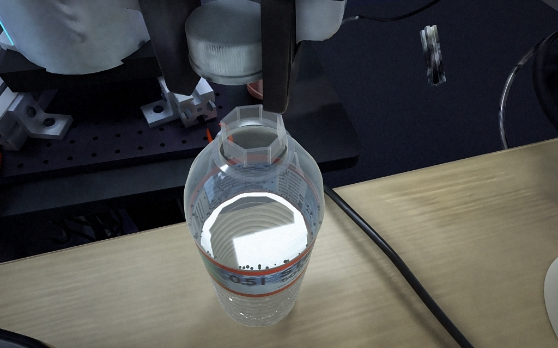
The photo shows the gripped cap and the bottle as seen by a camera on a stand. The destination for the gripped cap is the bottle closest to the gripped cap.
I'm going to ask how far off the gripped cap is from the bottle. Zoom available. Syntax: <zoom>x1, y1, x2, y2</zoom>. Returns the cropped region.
<zoom>140, 0, 350, 210</zoom>
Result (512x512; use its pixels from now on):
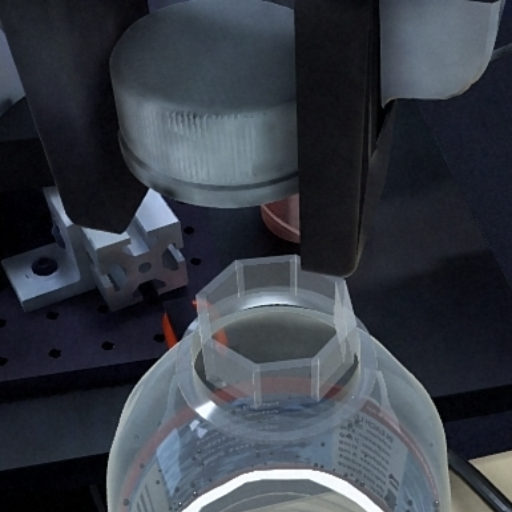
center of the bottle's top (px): (275, 309)
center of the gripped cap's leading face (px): (232, 139)
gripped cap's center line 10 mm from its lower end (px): (225, 66)
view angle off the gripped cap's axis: 56.2°
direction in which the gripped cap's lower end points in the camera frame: [-0.03, 0.59, 0.80]
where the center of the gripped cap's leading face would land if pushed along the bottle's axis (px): (240, 246)
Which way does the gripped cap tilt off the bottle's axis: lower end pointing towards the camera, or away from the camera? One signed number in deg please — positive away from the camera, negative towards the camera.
-1.1
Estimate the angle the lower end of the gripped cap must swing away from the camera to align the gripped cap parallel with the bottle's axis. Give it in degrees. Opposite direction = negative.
1.1
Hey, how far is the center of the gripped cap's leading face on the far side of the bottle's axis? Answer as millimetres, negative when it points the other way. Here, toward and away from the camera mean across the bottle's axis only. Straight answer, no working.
13.2
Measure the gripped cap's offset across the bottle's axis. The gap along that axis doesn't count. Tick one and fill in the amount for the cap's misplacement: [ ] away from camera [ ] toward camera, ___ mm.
Away from camera, 13.2 mm
